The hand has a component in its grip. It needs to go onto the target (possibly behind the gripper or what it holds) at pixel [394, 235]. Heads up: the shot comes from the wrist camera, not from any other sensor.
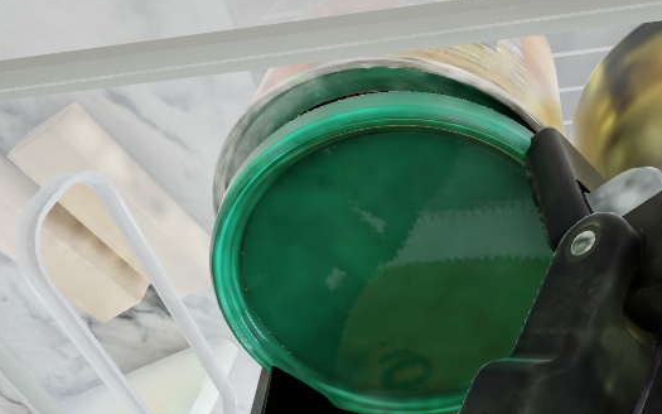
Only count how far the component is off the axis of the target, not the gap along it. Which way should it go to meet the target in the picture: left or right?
Left
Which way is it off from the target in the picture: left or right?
Right
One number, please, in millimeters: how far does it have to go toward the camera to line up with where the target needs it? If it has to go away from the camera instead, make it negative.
+4 mm
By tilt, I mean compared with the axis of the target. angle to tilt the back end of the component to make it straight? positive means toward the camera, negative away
-7°
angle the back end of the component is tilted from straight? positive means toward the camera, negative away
+7°
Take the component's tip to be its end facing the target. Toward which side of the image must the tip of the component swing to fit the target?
Right
